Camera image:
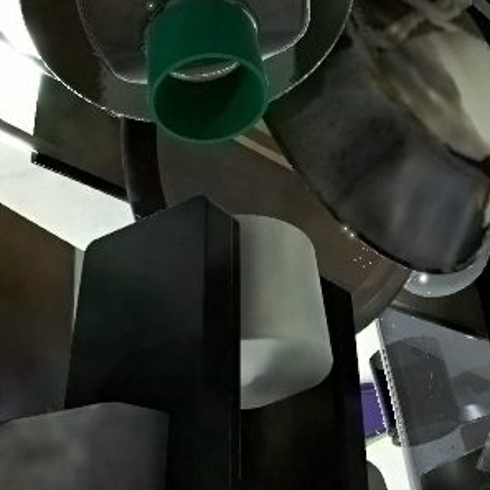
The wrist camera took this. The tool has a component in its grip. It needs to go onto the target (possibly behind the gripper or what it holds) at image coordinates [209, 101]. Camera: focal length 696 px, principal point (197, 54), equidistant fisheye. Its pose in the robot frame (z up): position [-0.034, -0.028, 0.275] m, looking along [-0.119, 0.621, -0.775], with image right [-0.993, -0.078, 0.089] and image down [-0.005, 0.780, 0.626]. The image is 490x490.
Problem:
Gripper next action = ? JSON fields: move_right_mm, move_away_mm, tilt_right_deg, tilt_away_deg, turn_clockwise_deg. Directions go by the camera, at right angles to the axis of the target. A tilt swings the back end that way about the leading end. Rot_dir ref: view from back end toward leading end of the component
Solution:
{"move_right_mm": 0.1, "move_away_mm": -5.1, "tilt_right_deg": 3, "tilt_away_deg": 0, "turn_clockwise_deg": 0}

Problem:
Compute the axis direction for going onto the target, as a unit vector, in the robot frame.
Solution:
[0.00, 0.00, -1.00]

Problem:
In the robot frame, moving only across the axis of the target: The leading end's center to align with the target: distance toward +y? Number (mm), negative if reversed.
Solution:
-5

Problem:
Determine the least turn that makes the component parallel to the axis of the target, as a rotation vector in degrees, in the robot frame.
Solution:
[0, -3, 0]

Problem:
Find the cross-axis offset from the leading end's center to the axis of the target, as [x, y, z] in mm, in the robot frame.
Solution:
[0.9, -5.0, 0.0]

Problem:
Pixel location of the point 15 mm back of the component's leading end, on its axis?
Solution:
(241, 357)

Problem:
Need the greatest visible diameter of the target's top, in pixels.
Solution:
122 px

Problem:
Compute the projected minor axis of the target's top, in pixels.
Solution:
89 px

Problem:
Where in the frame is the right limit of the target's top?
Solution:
(270, 92)

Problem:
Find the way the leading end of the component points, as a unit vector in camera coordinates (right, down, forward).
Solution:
[-0.04, -0.63, 0.78]

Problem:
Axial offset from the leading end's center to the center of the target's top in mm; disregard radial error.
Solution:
29 mm

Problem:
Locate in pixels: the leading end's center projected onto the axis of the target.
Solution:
(230, 243)

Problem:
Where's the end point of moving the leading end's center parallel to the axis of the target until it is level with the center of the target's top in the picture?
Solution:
(211, 123)
